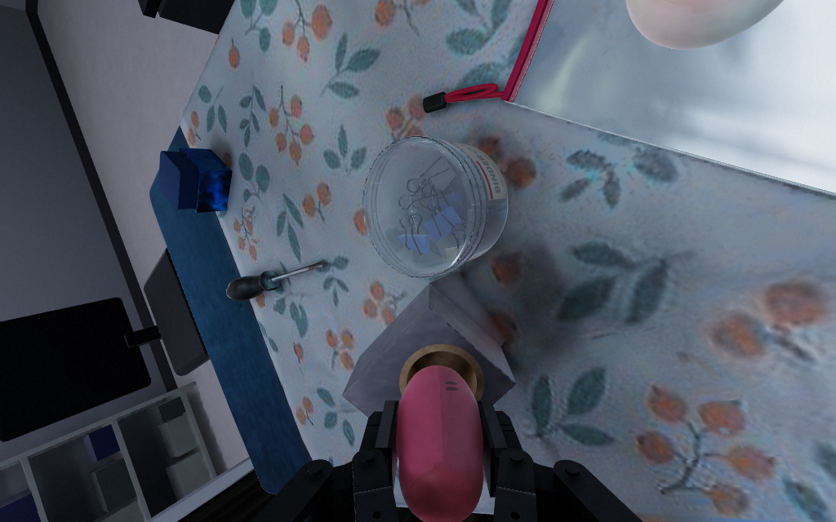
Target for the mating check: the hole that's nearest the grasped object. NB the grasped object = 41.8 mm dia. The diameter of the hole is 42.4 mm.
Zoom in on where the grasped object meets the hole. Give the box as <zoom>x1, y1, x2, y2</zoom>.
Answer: <zoom>260, 252, 530, 522</zoom>
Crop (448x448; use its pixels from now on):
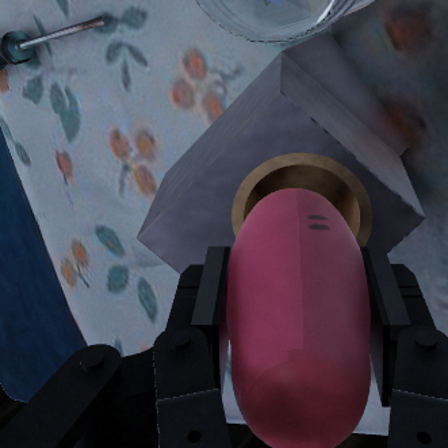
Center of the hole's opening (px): (301, 218)
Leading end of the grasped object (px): (294, 232)
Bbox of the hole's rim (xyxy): [244, 164, 359, 270]
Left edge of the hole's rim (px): (243, 219)
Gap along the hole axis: 16.3 mm
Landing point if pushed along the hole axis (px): (293, 207)
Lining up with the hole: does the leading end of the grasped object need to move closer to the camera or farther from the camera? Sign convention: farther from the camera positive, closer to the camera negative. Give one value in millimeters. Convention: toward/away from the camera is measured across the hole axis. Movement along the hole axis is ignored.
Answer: 4.2
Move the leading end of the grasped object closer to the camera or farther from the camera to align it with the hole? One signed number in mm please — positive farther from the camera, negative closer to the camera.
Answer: 4.2
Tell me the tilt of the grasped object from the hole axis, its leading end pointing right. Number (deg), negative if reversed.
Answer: -1
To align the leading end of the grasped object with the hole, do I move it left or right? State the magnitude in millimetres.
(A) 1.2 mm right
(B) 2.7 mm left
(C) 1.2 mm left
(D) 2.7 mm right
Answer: D
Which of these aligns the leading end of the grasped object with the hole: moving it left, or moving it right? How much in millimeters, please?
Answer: Right, 2.7 mm
